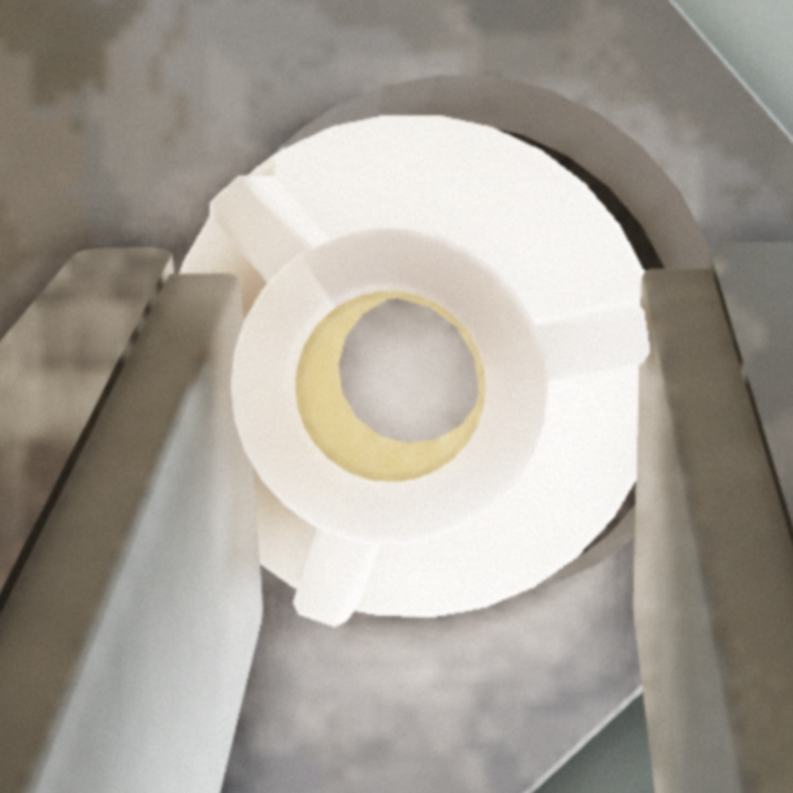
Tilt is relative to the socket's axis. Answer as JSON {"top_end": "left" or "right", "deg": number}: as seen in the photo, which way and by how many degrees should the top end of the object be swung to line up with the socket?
{"top_end": "right", "deg": 7}
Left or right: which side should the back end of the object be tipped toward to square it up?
Right
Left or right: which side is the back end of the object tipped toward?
Left
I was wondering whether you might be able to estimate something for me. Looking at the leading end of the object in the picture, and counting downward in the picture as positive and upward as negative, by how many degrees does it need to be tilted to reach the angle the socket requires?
+8°
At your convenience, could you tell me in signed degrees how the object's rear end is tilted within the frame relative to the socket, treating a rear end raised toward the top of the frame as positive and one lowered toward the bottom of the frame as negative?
-8°
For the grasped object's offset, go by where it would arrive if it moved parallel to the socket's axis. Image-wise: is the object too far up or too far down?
Too far down
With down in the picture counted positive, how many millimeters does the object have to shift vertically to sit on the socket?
-2.5 mm
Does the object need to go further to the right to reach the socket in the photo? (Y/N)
Y
